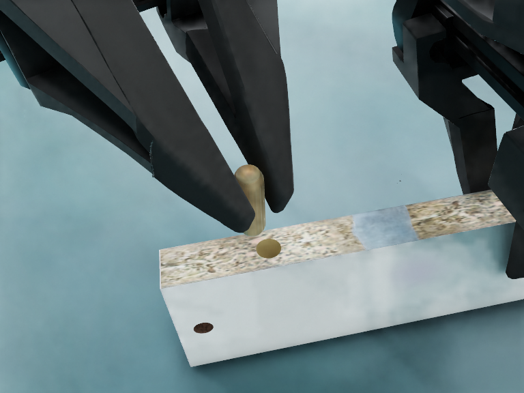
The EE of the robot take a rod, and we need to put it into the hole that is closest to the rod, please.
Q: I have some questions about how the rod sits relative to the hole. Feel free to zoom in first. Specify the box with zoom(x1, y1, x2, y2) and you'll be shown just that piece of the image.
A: zoom(130, 60, 370, 300)
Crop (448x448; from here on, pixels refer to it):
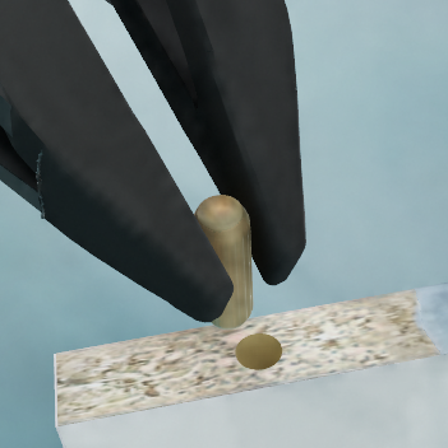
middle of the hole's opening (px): (258, 351)
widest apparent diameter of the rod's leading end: 47 px
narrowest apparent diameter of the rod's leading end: 39 px
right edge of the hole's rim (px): (282, 349)
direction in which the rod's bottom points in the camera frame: [0.03, 0.59, 0.81]
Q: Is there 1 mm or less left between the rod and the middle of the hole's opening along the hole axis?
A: no
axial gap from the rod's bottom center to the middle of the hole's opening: 16 mm
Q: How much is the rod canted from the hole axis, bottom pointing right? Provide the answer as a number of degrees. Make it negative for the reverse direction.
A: -1
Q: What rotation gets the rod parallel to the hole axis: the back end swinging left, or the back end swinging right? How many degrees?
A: left, 1°
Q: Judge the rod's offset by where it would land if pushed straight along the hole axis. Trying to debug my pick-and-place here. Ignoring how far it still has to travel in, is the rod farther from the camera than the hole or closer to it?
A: Closer
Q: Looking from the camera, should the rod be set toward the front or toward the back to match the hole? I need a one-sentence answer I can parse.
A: It should be set toward the back.
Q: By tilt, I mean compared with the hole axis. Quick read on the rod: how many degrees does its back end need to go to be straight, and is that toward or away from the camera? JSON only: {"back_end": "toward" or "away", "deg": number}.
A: {"back_end": "away", "deg": 10}
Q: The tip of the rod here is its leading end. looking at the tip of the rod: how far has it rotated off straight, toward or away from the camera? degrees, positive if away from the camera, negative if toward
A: +10°
